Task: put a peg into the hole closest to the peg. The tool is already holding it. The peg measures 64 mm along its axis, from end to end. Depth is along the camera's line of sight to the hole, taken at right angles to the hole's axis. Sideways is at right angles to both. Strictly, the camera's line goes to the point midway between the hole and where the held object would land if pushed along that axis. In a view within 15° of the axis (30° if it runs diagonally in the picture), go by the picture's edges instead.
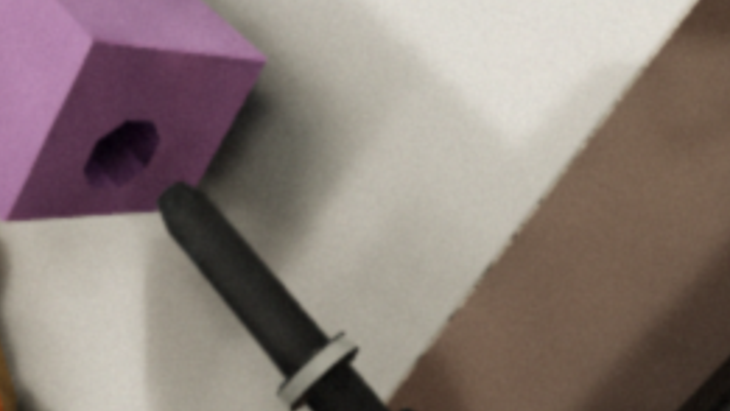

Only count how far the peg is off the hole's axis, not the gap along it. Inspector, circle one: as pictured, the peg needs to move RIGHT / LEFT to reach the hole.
Left
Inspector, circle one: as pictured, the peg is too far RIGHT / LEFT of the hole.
Right
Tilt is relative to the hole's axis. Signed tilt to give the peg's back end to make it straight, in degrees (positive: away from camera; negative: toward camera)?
-13°
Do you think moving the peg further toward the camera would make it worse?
Yes
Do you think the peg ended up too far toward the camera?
Yes
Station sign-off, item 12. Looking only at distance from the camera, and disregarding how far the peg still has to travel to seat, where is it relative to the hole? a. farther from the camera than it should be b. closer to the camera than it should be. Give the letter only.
b
